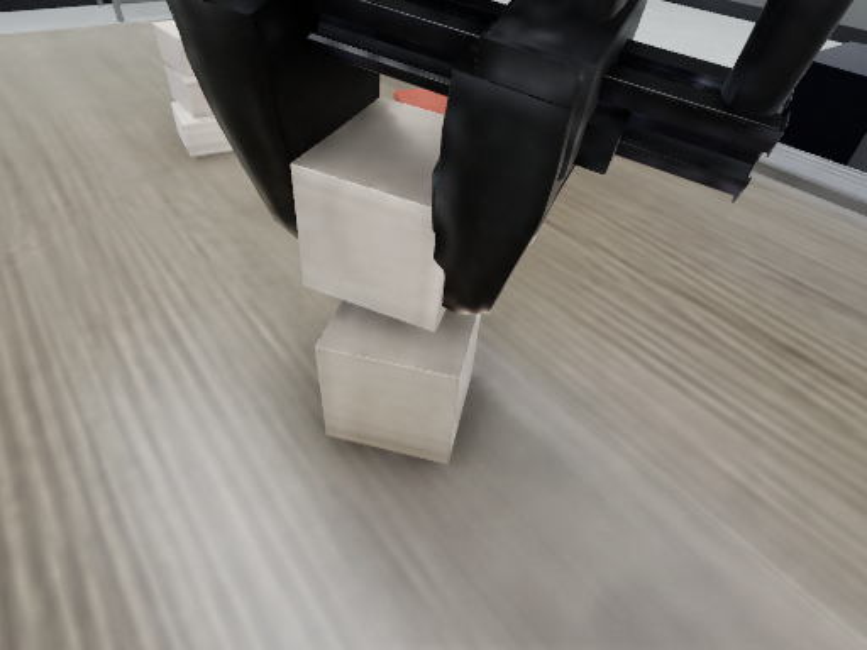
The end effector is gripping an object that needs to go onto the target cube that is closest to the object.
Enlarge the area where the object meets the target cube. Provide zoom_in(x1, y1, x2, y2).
zoom_in(190, 120, 580, 510)
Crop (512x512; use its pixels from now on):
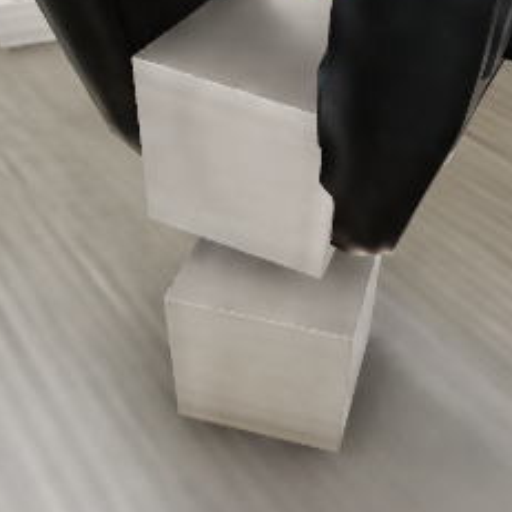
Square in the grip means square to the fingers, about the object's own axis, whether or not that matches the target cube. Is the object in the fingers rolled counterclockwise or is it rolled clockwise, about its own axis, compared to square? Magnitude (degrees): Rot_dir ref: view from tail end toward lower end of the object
Counterclockwise, 6°
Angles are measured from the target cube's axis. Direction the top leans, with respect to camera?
Toward the camera.
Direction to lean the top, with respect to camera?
Away from the camera.
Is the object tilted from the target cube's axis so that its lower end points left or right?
Left
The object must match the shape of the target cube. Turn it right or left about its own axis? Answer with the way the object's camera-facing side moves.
Right
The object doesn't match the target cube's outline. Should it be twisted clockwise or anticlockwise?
anticlockwise
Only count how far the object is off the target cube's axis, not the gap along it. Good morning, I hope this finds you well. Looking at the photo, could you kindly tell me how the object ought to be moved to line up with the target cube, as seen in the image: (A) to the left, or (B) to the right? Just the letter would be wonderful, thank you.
B
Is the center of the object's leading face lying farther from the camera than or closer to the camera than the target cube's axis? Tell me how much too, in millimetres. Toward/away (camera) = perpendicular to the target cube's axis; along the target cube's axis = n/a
Farther, 10.3 mm
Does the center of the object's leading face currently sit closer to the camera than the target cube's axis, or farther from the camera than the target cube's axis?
Farther
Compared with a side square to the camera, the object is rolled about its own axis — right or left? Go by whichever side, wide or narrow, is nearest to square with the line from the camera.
Left
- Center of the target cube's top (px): x=283, y=255
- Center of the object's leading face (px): x=269, y=191
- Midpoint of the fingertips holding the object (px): x=277, y=157
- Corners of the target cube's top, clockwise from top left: x=227, y=188, x=387, y=219, x=353, y=339, x=161, y=297
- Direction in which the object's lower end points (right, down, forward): [-0.11, 0.65, 0.75]
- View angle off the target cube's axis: 49°
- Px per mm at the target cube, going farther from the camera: 4.1
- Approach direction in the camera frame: [-0.06, 0.74, 0.67]
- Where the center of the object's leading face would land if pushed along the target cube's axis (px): x=269, y=214
